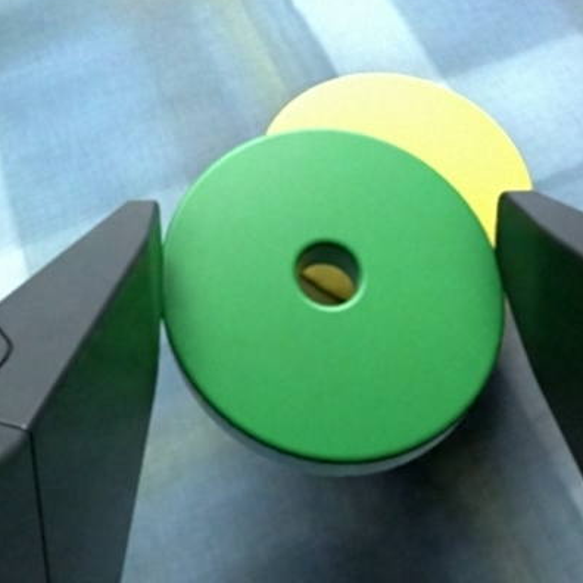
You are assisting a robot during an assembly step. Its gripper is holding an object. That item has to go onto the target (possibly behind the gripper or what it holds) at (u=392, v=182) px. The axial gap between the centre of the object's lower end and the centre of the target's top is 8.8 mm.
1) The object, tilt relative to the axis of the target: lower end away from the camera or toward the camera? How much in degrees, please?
Away, 3°
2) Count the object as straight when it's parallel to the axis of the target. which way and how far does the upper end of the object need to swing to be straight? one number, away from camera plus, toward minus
+3°
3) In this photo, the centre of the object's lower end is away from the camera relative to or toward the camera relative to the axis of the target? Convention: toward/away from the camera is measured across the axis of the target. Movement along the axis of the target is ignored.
Toward
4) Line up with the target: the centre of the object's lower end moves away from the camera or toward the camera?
Away
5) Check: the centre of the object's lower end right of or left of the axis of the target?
Left
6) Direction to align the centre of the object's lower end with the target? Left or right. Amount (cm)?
Right, 0.6 cm
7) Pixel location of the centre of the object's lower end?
[323, 295]
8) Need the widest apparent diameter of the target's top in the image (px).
286 px
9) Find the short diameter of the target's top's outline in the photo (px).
235 px
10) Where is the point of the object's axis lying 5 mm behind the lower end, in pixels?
[326, 281]
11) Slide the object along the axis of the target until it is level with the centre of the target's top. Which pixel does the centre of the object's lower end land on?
[319, 320]
